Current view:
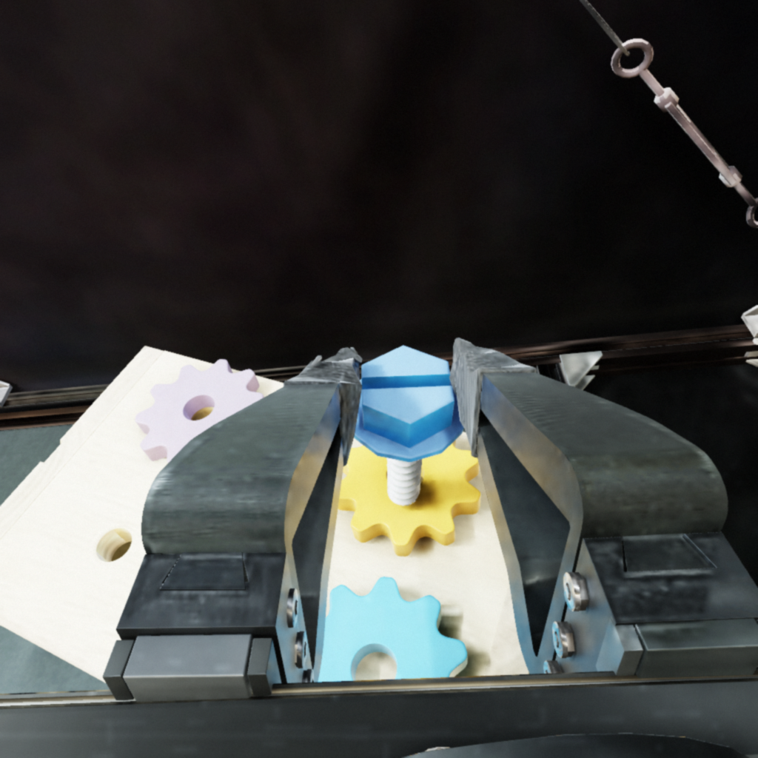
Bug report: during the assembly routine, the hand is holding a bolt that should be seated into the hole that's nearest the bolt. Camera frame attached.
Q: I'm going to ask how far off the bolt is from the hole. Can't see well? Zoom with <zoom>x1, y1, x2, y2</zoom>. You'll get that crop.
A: <zoom>300, 400, 490, 590</zoom>
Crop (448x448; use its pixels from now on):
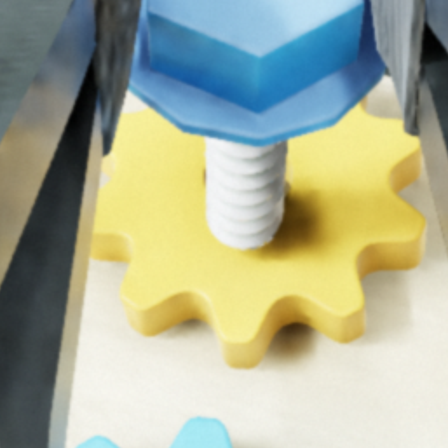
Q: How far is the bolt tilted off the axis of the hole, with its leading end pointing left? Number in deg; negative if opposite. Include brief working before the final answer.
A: Leading end at [244, 216]
30 mm back along its center line: [247, 100]
If it were straight, that would be at [226, 101]
The difference has a component of 21.6 px right
At about 7.71 px/mm, that's 21.6 / 7.71 = 2.8 mm
Its tail end leans asin(2.8 / 30) = 5° that way, so its leading end points left
Final answer: +5
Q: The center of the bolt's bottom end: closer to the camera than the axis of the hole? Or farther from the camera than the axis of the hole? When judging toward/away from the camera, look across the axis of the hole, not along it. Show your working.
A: Leading end at [244, 216], hole at [248, 174]
Gap along the axis ≈ 1.7 mm
Pushed straight in, it lands at [245, 221]
Its miss has a component of 46.2 px closer to the camera
Scale that way ≈ 5.87 px/mm
Offset = 46.2 / 5.87 = 7.9 mm
Final answer: Closer
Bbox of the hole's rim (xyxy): [204, 137, 292, 213]
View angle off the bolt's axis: 29°
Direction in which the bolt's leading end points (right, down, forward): [0.02, 0.65, 0.76]
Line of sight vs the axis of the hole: 31°
